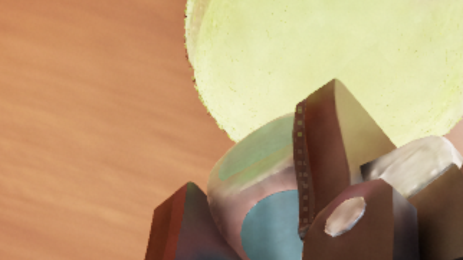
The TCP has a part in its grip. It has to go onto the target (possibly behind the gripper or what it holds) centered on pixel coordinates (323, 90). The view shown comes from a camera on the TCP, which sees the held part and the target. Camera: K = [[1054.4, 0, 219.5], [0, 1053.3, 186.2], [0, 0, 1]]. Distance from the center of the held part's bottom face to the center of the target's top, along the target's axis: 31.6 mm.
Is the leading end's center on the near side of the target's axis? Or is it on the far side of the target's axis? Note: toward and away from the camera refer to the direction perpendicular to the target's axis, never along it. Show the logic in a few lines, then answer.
Leading end at [297, 165], target at [323, 90]
Gap along the axis ≈ 31.6 mm
Pushed straight on, it lands at [316, 80]
Its miss has a component of 8.6 px to the near side
Scale that way ≈ 4.94 px/mm
Offset = 8.6 / 4.94 = 1.7 mm
Answer: near side
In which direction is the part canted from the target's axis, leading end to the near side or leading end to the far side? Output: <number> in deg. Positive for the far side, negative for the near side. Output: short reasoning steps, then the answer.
Leading end at [297, 165]
10 mm back along its center line: [295, 194]
If it were straight, that would be at [290, 198]
The difference has a component of 5.0 px to the near side
At about 5.67 px/mm, that's 5.0 / 5.67 = 0.9 mm
Its tail end leans asin(0.9 / 10) = 5° that way, so its leading end points to the far side
Answer: 5
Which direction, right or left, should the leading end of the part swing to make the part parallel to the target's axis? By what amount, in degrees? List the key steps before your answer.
Leading end at [297, 165]
10 mm back along its center line: [295, 194]
If it were straight, that would be at [290, 198]
The difference has a component of 4.2 px right
At about 6.72 px/mm, that's 4.2 / 6.72 = 0.6 mm
Its tail end leans asin(0.6 / 10) = 3° that way, so its leading end points left
Answer: 3° right
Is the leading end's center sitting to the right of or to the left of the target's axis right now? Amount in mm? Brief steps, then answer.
Leading end at [297, 165], target at [323, 90]
Gap along the axis ≈ 31.6 mm
Pushed straight on, it lands at [316, 80]
Its miss has a component of 8.3 px left
Scale that way ≈ 5.48 px/mm
Offset = 8.3 / 5.48 = 1.5 mm
Answer: 1.5 mm left
